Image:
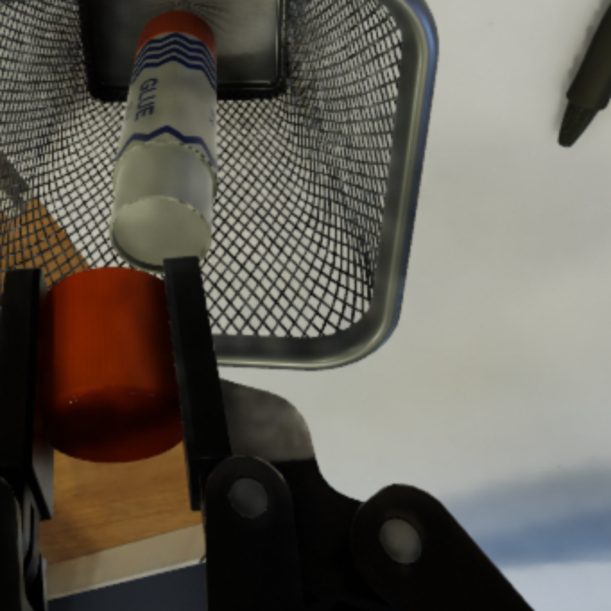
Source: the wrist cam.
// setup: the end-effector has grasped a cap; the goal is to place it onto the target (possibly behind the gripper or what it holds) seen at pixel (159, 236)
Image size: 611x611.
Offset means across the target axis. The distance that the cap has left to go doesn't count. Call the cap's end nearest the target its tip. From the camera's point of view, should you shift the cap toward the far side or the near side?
The far side
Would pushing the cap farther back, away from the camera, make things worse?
No
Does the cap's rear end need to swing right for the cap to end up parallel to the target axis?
No
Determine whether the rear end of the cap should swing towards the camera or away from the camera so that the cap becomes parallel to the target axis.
Towards
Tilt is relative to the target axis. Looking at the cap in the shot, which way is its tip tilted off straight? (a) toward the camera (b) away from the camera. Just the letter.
a
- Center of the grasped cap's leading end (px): [109, 308]
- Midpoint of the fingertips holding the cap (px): [108, 291]
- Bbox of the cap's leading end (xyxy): [41, 265, 178, 345]
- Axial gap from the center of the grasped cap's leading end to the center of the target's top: 24.5 mm
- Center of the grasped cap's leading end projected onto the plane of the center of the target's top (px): [123, 227]
